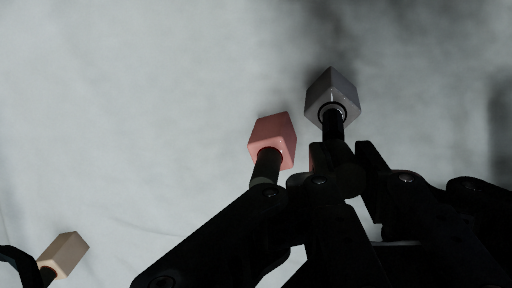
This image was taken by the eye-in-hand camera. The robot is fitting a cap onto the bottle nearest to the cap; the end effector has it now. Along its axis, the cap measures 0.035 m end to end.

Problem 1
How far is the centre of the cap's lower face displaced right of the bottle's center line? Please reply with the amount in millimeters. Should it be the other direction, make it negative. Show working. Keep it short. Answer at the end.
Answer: Leading end at [333, 154], bottle at [333, 139]
Gap along the axis ≈ 15.6 mm
Pushed straight on, it lands at [333, 139]
Its miss has a component of 0.3 px left
Scale that way ≈ 1.86 px/mm
Offset = 0.3 / 1.86 = 0.2 mm
Answer: -0.2
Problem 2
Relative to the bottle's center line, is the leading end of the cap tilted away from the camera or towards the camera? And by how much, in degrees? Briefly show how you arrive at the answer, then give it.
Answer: Leading end at [333, 154]
30 mm back along its center line: [345, 177]
If it were straight, that would be at [335, 189]
The difference has a component of 10.7 px towards the camera
At about 1.88 px/mm, that's 10.7 / 1.88 = 5.7 mm
Its tail end leans asin(5.7 / 30) = 11° that way, so its leading end points away from the camera
Answer: Away, 11 degrees
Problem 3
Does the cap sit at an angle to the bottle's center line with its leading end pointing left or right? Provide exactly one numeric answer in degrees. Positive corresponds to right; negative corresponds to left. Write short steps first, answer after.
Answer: Leading end at [333, 154]
30 mm back along its center line: [345, 177]
If it were straight, that would be at [335, 189]
The difference has a component of 10.8 px right
At about 2.35 px/mm, that's 10.8 / 2.35 = 4.6 mm
Its tail end leans asin(4.6 / 30) = 9° that way, so its leading end points left
Answer: -9
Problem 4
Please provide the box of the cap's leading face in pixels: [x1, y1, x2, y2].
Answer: [317, 138, 350, 169]
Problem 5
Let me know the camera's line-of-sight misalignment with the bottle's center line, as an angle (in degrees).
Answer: 29 degrees
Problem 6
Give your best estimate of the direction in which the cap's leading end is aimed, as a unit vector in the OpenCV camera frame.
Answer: [0.04, -0.30, 0.95]
